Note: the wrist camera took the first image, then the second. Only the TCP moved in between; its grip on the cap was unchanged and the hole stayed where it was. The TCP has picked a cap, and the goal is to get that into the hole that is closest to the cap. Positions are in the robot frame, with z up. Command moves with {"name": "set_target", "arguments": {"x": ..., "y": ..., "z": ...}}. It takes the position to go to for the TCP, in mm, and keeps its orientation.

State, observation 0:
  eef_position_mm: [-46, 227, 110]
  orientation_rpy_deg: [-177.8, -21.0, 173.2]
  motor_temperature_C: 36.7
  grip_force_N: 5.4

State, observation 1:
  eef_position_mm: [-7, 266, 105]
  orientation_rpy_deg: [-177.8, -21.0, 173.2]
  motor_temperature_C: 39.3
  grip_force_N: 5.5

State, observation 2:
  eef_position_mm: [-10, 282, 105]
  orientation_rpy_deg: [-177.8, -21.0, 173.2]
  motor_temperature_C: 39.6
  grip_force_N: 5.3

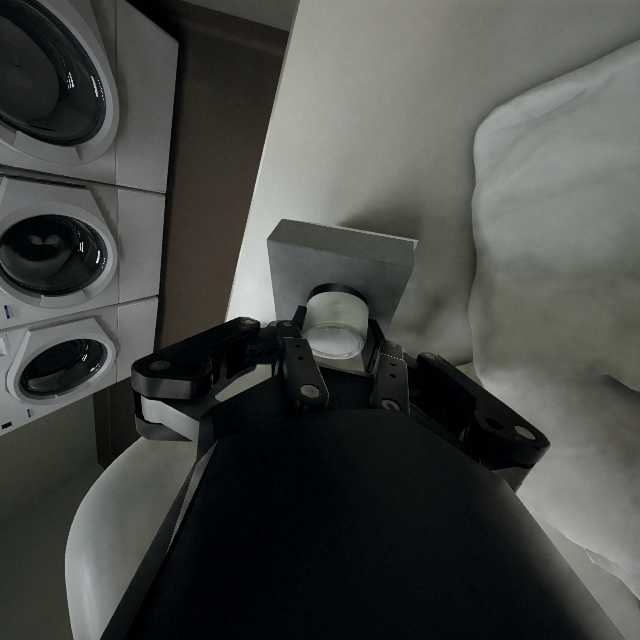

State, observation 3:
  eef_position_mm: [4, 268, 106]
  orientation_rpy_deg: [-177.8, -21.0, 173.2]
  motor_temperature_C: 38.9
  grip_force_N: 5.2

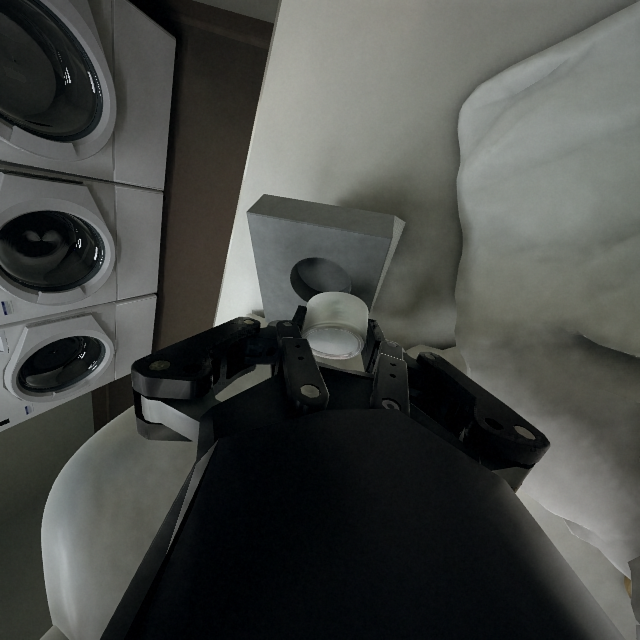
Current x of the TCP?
4
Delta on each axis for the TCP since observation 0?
[50, 41, -4]
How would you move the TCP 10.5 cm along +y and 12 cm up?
{"name": "set_target", "arguments": {"x": 4, "y": 373, "z": 226}}
